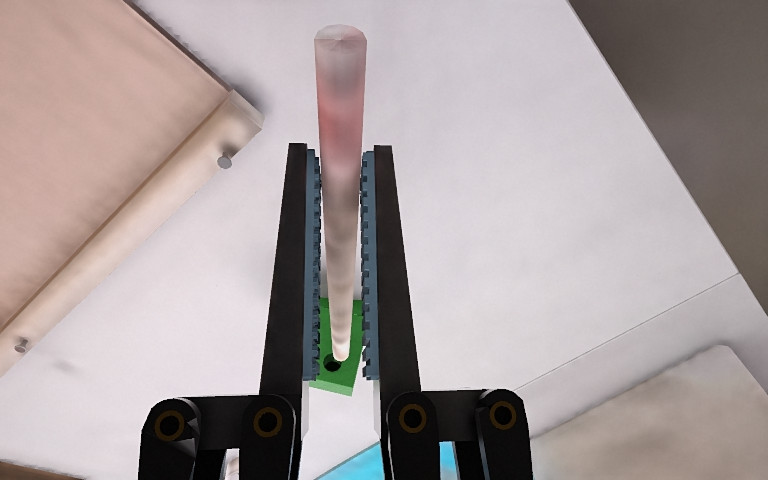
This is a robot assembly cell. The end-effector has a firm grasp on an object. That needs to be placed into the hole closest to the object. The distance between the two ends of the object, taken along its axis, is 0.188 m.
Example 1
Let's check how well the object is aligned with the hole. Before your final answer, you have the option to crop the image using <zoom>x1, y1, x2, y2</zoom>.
<zoom>290, 320, 390, 420</zoom>
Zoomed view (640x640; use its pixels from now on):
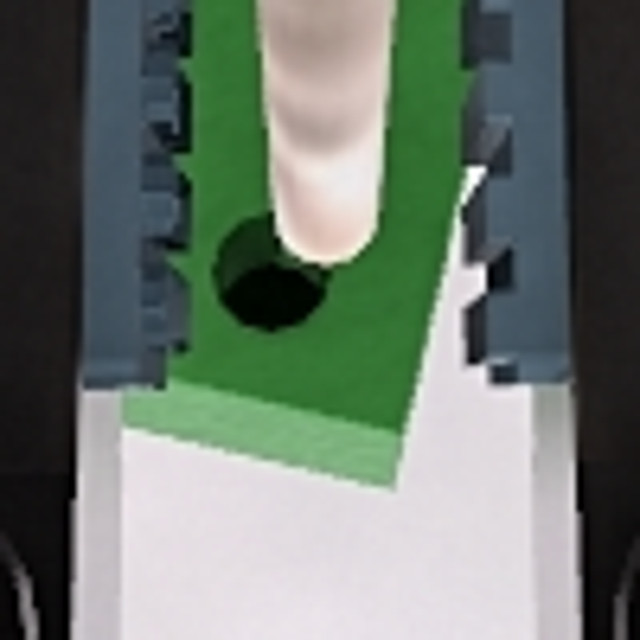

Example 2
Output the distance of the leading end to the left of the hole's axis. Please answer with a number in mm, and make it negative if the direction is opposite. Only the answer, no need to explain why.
-4.8

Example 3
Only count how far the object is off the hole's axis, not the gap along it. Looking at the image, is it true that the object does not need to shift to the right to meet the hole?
Yes

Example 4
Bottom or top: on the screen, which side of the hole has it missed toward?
bottom

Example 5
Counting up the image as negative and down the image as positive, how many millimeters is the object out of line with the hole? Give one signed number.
+2.7 mm

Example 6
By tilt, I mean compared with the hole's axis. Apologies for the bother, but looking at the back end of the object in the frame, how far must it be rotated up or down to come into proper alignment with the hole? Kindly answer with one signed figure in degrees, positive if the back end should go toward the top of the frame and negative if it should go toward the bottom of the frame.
-6°
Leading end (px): (326, 214)
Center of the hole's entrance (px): (271, 271)
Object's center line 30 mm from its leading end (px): (326, 73)
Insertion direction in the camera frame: [-0.09, 0.45, 0.89]
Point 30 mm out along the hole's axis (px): (270, 191)

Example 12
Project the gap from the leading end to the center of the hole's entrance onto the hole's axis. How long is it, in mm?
Unclear when looking along the axis: about 17 to 48 mm. A look from the side would settle it.
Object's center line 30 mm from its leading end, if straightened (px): (330, 116)
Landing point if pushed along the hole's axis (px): (322, 301)
